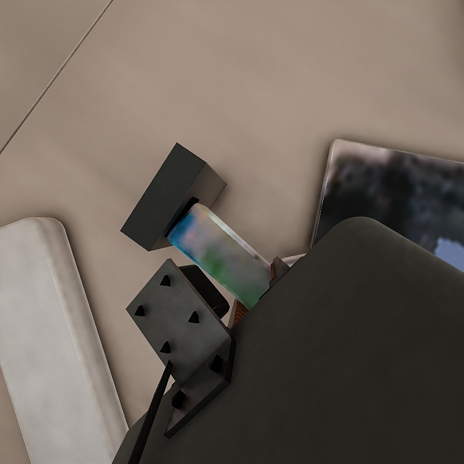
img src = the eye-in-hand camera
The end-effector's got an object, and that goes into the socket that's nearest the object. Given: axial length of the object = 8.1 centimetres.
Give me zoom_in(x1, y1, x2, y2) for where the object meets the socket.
zoom_in(120, 140, 300, 320)
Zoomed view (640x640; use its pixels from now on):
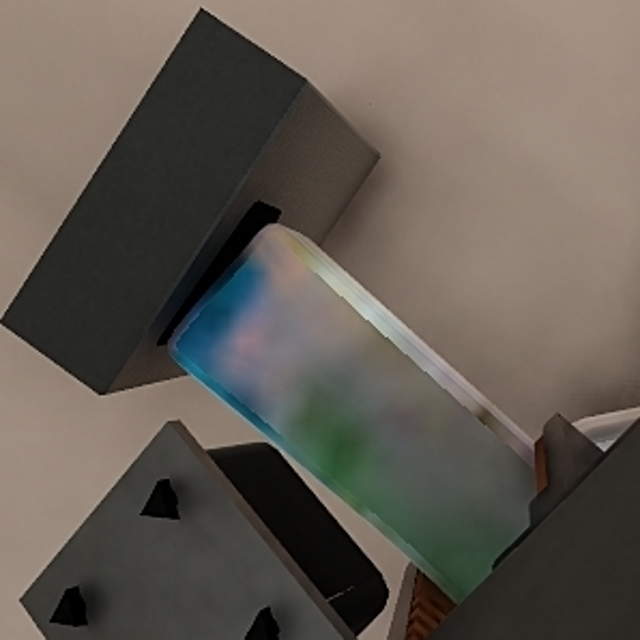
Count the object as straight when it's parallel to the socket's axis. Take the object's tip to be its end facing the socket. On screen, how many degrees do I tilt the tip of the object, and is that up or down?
6°, down
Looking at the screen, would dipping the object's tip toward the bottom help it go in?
Yes
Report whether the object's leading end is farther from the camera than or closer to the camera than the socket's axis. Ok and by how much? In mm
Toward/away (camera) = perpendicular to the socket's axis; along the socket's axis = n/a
closer, 1.9 mm
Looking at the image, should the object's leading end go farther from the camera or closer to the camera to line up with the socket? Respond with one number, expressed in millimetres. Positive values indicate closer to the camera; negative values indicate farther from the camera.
-1.9
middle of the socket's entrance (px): (222, 274)
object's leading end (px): (229, 281)
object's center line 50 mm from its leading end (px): (435, 460)
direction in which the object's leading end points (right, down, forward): [-0.76, -0.65, 0.08]
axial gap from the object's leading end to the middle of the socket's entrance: 2.3 mm
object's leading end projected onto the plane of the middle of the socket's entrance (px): (219, 274)
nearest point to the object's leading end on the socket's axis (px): (232, 281)
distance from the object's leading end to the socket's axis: 2.0 mm
